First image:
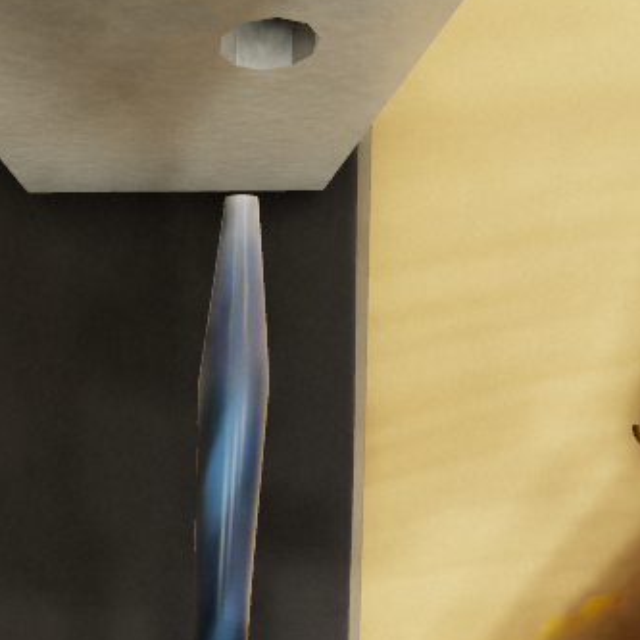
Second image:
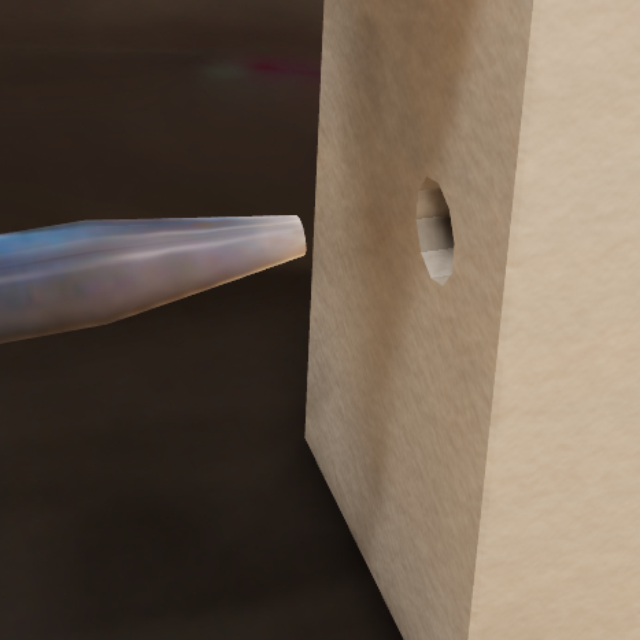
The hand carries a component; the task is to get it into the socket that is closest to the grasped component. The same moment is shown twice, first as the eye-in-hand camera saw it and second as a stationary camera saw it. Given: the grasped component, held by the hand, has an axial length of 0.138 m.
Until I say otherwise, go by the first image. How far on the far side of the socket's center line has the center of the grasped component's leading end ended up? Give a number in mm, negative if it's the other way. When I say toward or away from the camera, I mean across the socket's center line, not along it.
0
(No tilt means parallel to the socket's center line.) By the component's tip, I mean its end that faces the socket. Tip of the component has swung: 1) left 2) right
2
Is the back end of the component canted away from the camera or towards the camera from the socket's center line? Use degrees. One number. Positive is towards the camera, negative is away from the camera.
-5
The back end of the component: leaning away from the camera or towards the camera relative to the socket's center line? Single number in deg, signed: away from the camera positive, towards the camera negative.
5
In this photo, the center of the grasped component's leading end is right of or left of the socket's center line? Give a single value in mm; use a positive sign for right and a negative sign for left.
-3
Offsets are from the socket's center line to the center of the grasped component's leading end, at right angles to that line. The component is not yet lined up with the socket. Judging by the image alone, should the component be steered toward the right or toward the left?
Toward the right
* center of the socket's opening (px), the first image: (268, 45)
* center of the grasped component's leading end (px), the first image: (241, 197)
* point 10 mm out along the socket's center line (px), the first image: (266, 165)
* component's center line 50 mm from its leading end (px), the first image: (229, 585)
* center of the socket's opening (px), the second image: (434, 231)
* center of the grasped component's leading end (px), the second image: (300, 235)
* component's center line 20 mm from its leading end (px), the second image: (92, 274)
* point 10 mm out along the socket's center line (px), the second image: (337, 243)
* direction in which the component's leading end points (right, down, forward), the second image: [0.92, -0.18, 0.36]
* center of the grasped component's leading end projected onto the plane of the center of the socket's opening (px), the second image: (424, 219)
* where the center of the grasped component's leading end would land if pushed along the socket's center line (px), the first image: (242, 47)
